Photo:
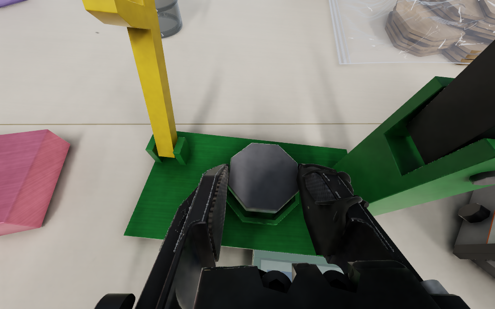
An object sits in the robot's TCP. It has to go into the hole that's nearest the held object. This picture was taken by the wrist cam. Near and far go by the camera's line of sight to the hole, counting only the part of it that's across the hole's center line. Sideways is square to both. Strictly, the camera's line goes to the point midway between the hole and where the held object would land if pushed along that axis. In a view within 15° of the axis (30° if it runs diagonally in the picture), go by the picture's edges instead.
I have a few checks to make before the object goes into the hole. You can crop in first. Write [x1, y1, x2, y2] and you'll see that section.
[210, 140, 320, 250]
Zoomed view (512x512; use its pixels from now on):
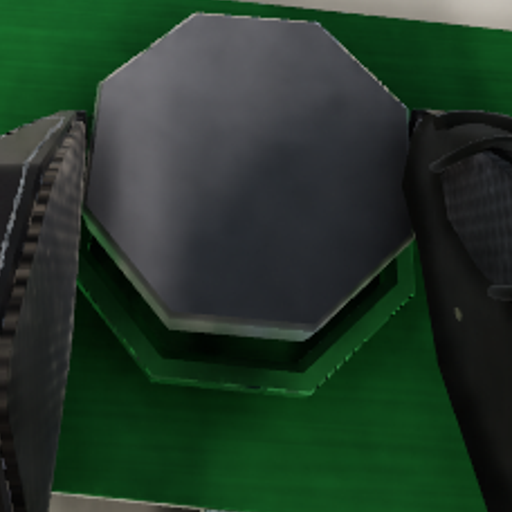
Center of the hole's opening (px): [239, 203]
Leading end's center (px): [242, 181]
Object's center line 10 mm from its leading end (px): [249, 159]
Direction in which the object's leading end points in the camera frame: [-0.01, 0.43, 0.90]
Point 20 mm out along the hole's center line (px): [259, 150]
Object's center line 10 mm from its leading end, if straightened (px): [252, 154]
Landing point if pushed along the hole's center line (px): [236, 199]
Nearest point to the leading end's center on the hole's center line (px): [246, 185]
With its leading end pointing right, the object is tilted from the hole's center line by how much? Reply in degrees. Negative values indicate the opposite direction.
1
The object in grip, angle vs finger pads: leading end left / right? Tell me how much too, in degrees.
0°
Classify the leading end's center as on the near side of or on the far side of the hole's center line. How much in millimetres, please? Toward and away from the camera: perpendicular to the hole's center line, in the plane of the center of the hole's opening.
0.4 mm to the far side
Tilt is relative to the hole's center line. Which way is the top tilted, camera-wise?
Toward the camera.
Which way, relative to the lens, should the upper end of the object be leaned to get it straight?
Away from the lens
